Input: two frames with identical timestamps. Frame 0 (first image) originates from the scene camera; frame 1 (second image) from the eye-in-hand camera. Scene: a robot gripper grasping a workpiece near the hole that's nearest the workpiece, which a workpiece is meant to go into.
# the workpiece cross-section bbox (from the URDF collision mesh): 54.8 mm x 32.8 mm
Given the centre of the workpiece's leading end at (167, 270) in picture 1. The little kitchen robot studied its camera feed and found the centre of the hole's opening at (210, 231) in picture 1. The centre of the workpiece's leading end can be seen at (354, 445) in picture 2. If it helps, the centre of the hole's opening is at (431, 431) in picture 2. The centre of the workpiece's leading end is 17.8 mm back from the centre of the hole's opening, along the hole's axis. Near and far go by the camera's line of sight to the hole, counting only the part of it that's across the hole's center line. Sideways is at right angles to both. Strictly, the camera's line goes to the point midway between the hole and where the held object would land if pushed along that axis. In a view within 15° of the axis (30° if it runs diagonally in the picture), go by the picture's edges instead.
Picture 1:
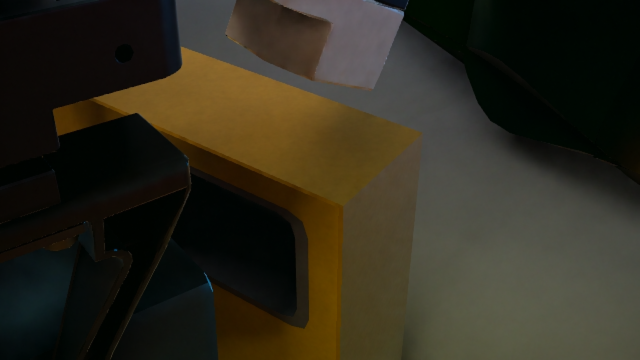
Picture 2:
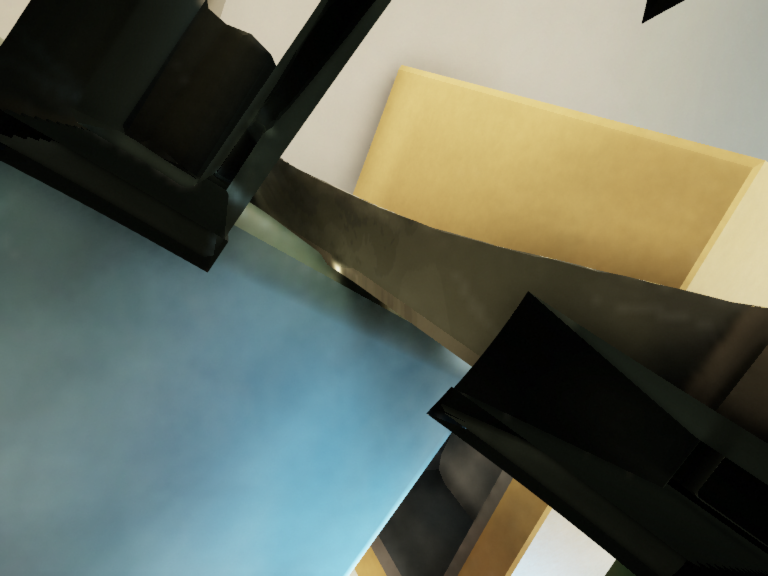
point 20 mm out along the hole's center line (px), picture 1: (155, 274)
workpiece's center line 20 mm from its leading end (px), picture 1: (90, 302)
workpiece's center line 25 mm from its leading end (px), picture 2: (239, 417)
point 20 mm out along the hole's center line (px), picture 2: (345, 434)
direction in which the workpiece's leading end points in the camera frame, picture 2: [0.62, 0.37, 0.69]
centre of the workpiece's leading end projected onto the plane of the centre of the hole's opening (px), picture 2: (429, 440)
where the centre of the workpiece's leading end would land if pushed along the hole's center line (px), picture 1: (215, 232)

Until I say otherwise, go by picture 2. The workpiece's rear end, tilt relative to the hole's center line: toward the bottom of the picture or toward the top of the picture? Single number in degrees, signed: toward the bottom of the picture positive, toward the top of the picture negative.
-11

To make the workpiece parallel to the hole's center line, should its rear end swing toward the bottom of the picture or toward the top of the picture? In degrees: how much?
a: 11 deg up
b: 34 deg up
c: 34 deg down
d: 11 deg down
d

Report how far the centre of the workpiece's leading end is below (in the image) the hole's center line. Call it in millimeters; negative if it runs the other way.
2

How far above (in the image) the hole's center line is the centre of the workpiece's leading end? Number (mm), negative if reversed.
-2

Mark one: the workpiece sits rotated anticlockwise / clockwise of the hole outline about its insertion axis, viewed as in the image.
anticlockwise

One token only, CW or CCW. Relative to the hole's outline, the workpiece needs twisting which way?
CW

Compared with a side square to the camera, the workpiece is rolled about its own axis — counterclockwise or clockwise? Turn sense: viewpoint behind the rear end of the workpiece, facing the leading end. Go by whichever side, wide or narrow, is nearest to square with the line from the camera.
clockwise

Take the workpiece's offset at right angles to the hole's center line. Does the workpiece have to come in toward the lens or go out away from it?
in

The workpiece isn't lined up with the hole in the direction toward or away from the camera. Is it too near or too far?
Too far

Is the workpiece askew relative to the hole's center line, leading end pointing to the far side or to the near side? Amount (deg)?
15 deg to the far side

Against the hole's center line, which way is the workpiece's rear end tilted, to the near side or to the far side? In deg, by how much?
15 deg to the near side

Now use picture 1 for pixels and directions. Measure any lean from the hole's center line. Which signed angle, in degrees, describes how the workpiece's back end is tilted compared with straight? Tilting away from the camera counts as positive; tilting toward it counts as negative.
+9°

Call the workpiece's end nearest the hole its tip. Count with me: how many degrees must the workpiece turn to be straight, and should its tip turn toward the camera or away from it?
9 degrees, away from the camera.
